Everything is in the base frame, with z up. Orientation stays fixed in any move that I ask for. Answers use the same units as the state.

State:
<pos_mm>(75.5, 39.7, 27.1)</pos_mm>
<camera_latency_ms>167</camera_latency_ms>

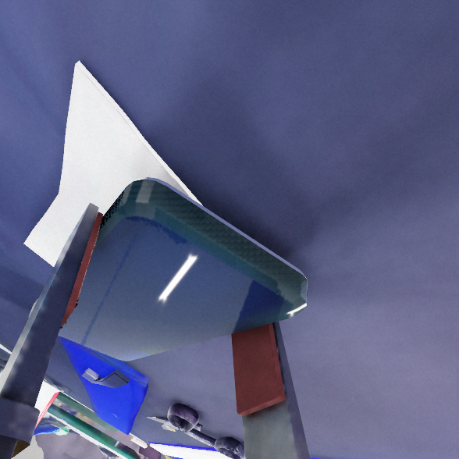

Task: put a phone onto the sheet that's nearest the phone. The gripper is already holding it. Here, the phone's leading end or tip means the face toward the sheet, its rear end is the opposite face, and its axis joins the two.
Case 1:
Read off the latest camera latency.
167 ms

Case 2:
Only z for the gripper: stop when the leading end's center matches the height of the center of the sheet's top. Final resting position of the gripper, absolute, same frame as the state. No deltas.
(75.5, 39.7, 5.2)

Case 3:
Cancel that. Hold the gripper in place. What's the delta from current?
(0.0, 0.0, 0.0)
